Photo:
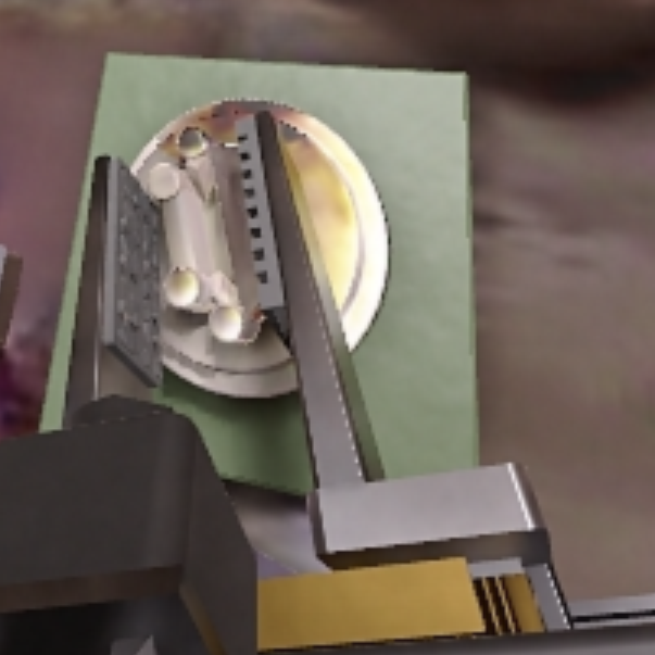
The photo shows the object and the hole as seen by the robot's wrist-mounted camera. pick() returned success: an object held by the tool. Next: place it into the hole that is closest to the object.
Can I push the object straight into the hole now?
Not yet. Tilt the object's tail end 5° right, pivoting on its leading end. Then slide it straight in.
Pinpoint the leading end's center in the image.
(243, 237)
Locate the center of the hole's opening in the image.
(250, 238)
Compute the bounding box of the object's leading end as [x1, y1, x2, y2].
[116, 104, 388, 396]
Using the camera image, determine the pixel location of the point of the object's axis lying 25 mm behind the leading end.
(216, 224)
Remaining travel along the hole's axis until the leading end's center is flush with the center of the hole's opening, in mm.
Unclear when looking along the axis: probably 10 to 31 mm. A side view would settle it.
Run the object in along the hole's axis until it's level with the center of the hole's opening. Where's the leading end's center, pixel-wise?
(251, 242)
